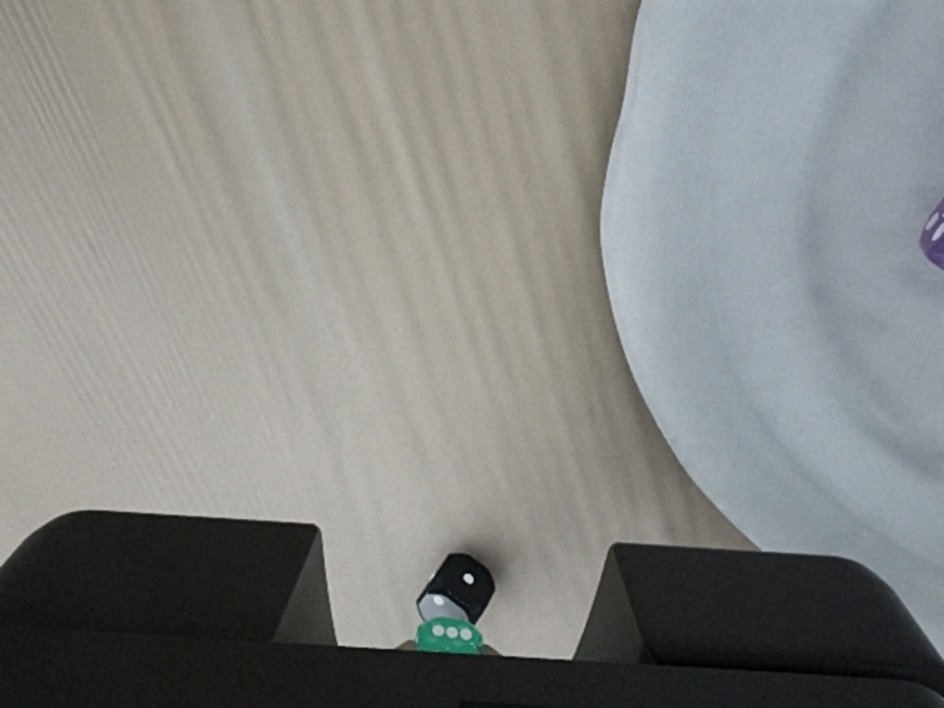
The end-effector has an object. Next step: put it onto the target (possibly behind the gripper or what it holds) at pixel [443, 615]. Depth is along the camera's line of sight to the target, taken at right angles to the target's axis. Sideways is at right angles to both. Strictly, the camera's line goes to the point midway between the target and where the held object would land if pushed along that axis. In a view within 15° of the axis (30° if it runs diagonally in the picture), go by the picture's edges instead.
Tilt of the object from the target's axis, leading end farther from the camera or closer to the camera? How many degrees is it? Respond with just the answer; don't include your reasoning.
2° closer
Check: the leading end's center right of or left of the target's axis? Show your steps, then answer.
Leading end at [447, 633], target at [443, 615]
Gap along the axis ≈ 4.4 mm
Pushed straight on, it lands at [455, 619]
Its miss has a component of 12.4 px right
Scale that way ≈ 4.43 px/mm
Offset = 12.4 / 4.43 = 2.8 mm
Answer: right
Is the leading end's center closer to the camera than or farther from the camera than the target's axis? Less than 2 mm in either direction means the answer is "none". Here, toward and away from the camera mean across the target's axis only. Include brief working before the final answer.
Leading end at [447, 633], target at [443, 615]
Gap along the axis ≈ 4.4 mm
Pushed straight on, it lands at [455, 619]
Its miss has a component of 3.4 px closer to the camera
Scale that way ≈ 2.89 px/mm
Offset = 3.4 / 2.89 = 1.2 mm
Answer: none
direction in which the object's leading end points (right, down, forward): [0.03, -0.59, 0.81]
